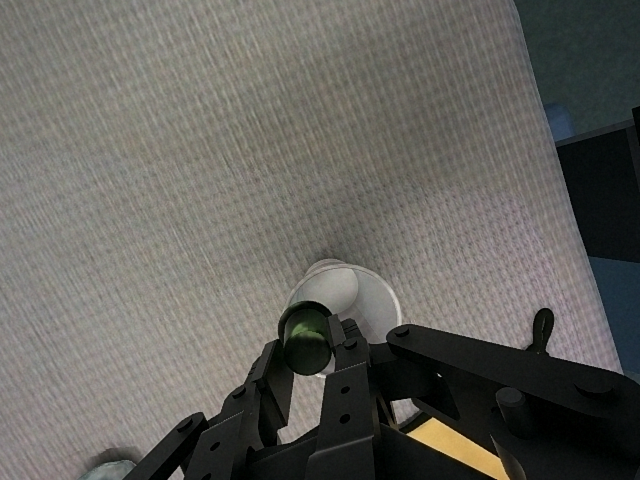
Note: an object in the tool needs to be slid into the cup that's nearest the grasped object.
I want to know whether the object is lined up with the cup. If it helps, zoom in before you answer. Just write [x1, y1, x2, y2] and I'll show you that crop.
[160, 170, 470, 480]
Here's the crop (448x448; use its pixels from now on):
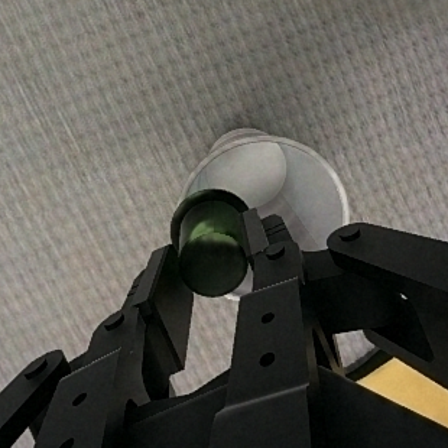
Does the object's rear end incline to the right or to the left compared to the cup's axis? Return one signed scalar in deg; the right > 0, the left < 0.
0.3
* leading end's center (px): (212,229)
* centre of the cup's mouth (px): (263,222)
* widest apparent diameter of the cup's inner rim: 163 px
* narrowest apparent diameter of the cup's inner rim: 155 px
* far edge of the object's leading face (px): (219,268)
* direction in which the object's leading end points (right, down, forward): [-0.06, -0.09, 0.99]
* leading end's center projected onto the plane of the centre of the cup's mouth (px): (212,225)
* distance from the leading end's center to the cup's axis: 21.3 mm
